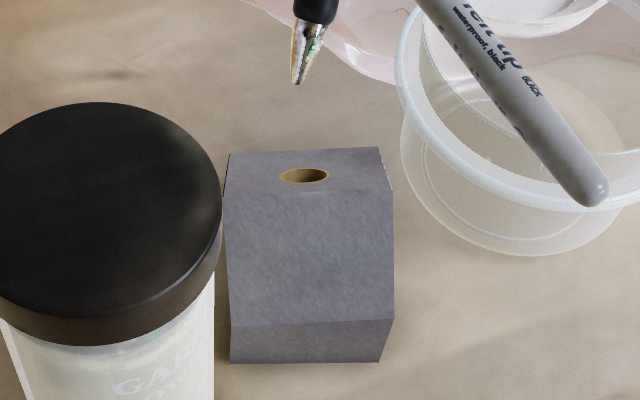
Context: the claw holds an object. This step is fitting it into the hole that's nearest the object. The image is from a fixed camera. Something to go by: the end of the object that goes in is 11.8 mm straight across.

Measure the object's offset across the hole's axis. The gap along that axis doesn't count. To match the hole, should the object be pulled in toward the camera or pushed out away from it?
Pulled in
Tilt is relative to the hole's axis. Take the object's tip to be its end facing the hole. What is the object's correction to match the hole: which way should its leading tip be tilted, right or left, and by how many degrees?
Right, 16.4 degrees
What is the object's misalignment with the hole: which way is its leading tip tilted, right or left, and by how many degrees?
Left, 16.4 degrees
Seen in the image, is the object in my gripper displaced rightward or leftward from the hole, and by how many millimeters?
Leftward, 1.3 mm
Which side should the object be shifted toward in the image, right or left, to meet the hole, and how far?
Right, 1.3 mm
